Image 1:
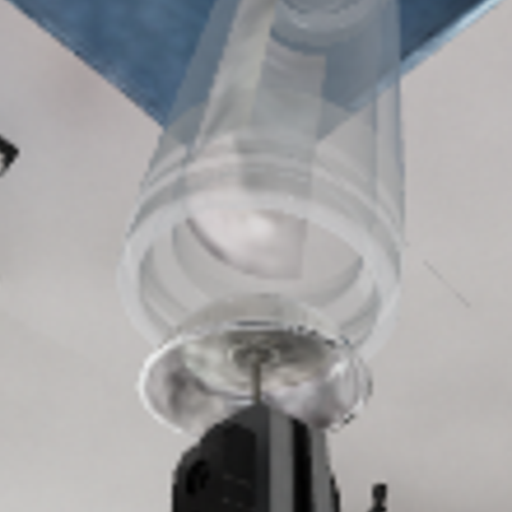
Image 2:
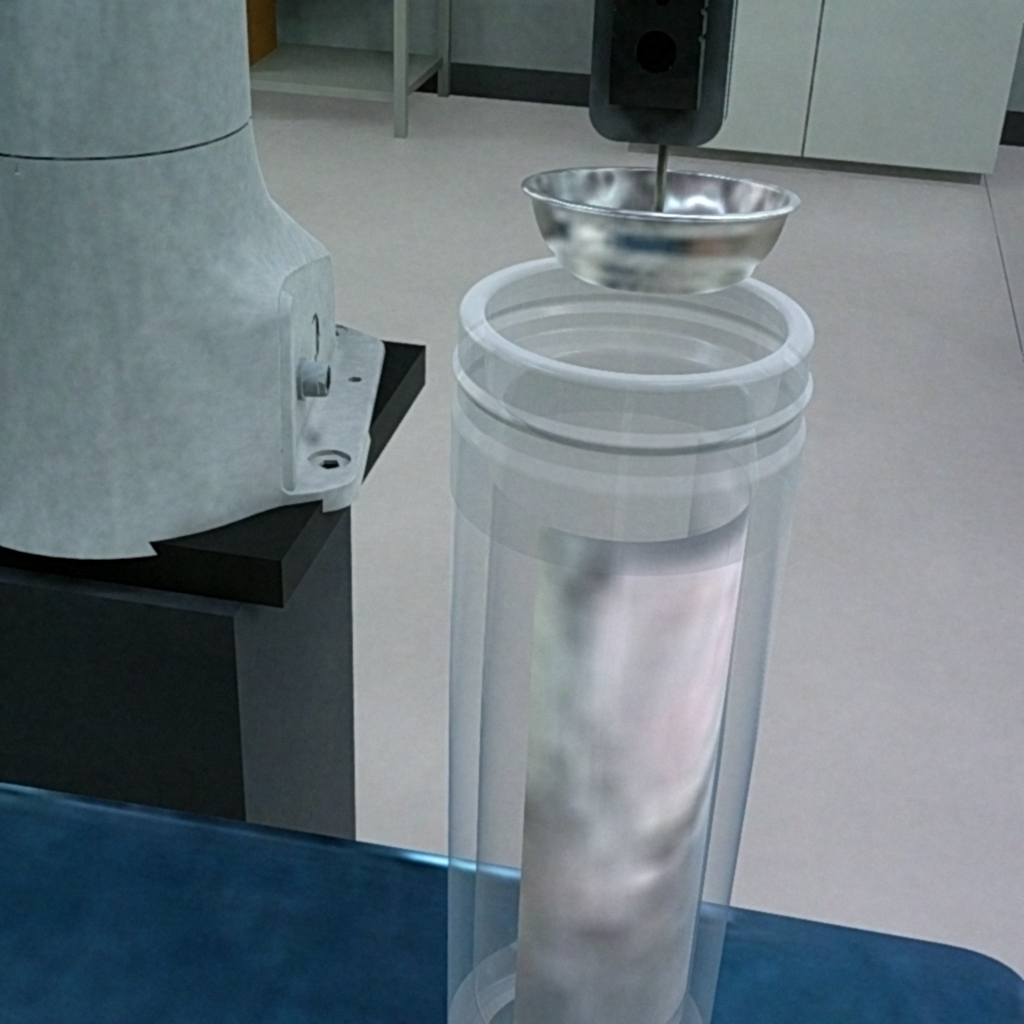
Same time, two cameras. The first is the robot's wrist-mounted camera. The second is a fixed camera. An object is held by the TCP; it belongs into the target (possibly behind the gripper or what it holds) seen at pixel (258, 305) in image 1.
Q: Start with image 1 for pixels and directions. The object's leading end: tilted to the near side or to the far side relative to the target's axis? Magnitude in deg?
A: near side, 4°

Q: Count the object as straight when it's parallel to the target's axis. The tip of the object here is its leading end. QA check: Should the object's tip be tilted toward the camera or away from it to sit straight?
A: The tip should be tilted 4° away from the camera.

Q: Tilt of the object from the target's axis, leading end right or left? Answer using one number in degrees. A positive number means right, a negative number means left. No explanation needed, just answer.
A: -6

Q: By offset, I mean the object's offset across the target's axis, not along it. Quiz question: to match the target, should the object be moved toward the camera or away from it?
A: Toward it
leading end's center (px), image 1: (256, 336)
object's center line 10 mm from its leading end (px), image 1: (256, 374)
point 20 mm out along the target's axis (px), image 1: (247, 378)
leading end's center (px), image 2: (653, 275)
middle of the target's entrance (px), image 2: (636, 311)
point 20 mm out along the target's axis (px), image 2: (645, 199)
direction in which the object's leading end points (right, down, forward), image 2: [-0.05, 0.93, 0.37]
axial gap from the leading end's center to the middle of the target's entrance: 6.0 mm
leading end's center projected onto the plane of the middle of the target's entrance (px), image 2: (650, 307)
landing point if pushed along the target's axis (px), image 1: (259, 315)
